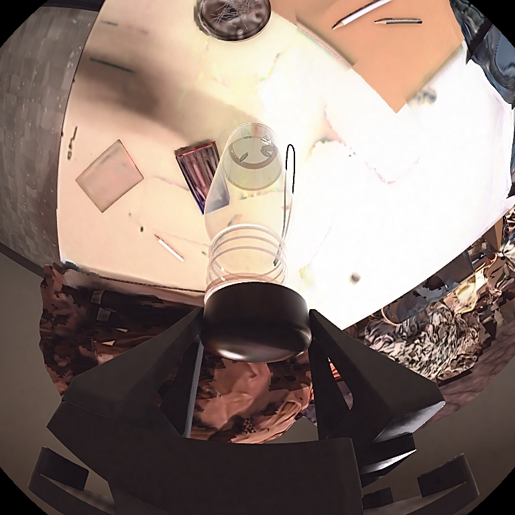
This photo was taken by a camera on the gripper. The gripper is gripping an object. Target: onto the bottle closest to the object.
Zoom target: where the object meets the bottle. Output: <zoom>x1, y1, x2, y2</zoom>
<zoom>180, 170, 400, 390</zoom>
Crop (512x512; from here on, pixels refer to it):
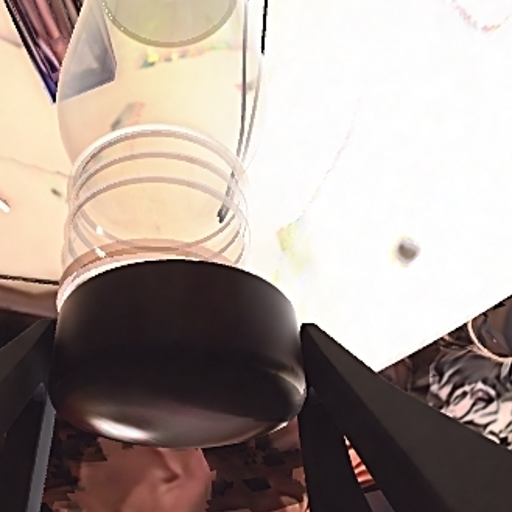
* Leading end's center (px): [177, 329]
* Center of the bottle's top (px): [154, 315]
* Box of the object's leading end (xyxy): [59, 257, 297, 378]
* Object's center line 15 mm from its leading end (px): [176, 390]
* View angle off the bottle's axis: 59 degrees
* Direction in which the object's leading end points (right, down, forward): [0.01, -0.73, 0.69]
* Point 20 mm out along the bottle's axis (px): [151, 393]
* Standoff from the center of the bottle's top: 5.3 mm
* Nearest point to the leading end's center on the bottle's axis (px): [153, 335]
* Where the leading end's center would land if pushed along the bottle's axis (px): [177, 310]
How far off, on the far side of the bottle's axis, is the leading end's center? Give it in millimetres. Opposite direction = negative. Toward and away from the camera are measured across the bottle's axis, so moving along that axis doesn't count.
-2.8
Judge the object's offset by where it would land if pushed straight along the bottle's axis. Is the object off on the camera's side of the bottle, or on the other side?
the camera's side
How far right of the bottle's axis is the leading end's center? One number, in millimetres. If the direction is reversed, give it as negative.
5.5
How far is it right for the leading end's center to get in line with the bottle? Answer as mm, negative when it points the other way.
-5.5
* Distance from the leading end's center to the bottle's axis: 6.2 mm
